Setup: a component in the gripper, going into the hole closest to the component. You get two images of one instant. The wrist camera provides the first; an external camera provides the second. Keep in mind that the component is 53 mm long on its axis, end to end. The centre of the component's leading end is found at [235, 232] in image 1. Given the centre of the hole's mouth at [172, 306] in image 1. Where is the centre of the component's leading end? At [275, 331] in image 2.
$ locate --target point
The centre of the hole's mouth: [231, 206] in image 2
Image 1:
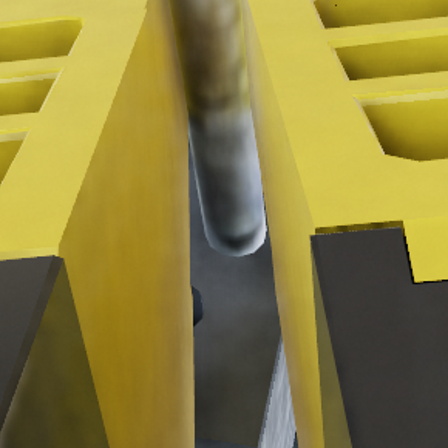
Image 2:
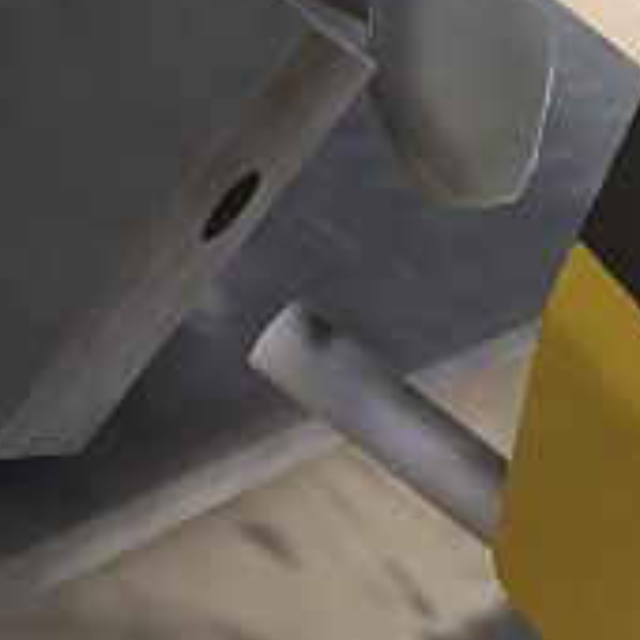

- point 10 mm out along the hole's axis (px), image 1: [163, 255]
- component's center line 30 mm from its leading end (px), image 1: [209, 34]
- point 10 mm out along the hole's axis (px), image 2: [340, 292]
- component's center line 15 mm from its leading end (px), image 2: [446, 463]
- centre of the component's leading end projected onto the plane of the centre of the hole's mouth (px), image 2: [168, 248]
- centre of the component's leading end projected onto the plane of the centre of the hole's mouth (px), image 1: [240, 281]
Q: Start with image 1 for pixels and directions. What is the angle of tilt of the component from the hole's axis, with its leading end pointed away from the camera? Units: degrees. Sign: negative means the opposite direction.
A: 0
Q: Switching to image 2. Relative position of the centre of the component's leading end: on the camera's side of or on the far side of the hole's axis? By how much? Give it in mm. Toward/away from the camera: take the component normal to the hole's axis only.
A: camera's side, 5.9 mm
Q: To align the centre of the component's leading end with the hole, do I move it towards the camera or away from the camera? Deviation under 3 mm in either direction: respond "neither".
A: away
